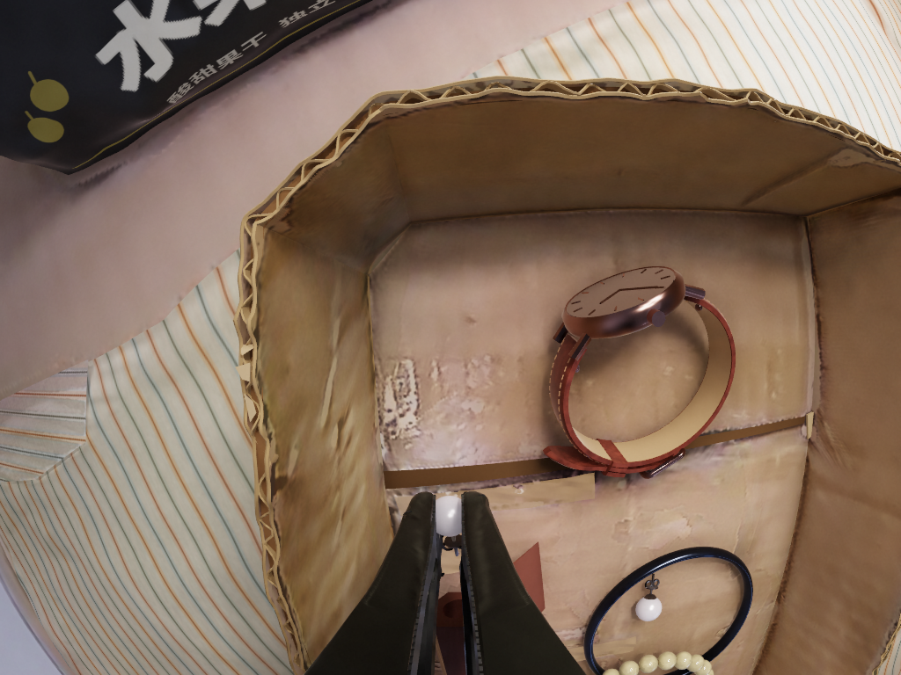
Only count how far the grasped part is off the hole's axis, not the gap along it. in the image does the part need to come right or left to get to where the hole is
left
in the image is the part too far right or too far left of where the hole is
too far right
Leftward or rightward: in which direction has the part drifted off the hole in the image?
Rightward
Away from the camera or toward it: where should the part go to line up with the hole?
Away from it
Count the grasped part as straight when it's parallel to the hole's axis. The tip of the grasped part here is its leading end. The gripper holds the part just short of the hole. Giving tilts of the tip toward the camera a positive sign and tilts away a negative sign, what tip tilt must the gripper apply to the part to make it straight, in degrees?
+15°
